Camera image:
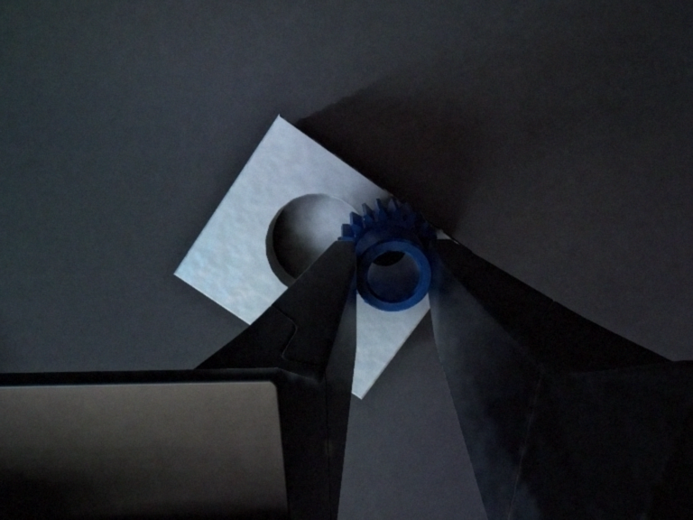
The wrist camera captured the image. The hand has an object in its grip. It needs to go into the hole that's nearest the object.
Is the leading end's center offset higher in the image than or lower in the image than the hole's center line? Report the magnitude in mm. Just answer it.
0.7 mm higher
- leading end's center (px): (385, 245)
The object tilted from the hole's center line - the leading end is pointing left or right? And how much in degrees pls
1° left
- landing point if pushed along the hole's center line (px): (384, 243)
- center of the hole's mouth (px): (317, 246)
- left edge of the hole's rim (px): (265, 246)
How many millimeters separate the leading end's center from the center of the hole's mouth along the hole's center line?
Hard to tell when looking along the axis: about 0 to 12 mm. A look from the side would help.
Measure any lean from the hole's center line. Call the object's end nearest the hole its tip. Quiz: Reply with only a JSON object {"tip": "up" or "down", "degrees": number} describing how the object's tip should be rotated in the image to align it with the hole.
{"tip": "down", "degrees": 10}
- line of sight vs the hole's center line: 9°
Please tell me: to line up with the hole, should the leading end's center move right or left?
left
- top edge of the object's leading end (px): (386, 197)
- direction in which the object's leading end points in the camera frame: [-0.01, -0.33, 0.94]
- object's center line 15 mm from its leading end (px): (390, 267)
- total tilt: 10°
